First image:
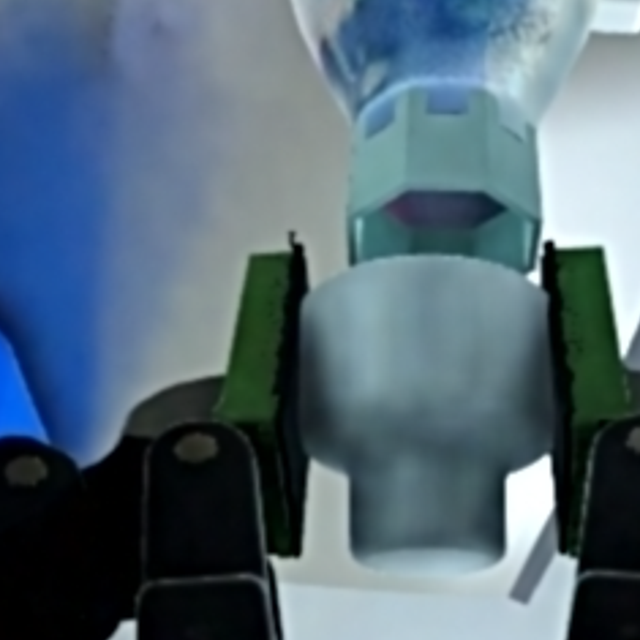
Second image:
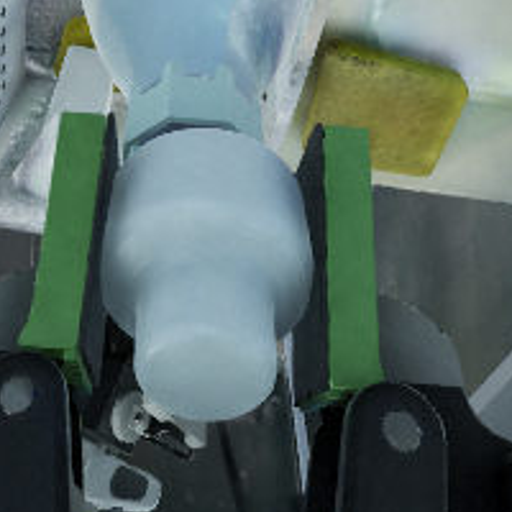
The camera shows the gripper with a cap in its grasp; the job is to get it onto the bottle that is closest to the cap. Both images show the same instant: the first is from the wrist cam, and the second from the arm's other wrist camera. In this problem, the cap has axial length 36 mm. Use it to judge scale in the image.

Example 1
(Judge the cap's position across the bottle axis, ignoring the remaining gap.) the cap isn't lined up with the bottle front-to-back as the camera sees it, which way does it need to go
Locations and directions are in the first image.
forward, toward the camera
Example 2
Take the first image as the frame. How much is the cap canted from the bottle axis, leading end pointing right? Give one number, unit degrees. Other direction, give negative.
-1
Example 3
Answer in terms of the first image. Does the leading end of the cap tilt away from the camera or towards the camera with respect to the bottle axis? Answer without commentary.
towards
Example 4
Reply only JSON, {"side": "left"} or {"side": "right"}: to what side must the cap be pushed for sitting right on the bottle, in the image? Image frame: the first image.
{"side": "right"}
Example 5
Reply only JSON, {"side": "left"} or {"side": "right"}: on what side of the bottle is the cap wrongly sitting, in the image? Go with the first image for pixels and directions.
{"side": "left"}
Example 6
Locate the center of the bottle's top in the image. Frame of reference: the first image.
(443, 246)
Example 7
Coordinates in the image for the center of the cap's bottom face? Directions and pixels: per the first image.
(427, 311)
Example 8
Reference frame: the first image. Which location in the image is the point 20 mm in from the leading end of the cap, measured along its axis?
(427, 446)
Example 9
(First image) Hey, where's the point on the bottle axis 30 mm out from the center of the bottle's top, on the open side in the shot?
(441, 429)
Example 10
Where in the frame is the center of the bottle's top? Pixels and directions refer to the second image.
(191, 172)
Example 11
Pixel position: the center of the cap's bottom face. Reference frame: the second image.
(203, 205)
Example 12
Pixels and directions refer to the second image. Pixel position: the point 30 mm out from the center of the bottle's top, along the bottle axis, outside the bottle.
(190, 307)
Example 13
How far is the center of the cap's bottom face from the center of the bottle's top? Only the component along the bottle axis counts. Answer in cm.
1.01 cm
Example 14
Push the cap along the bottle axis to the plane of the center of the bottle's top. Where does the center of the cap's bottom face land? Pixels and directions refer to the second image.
(203, 166)
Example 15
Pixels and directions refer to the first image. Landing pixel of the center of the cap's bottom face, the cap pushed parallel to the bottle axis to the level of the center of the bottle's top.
(428, 254)
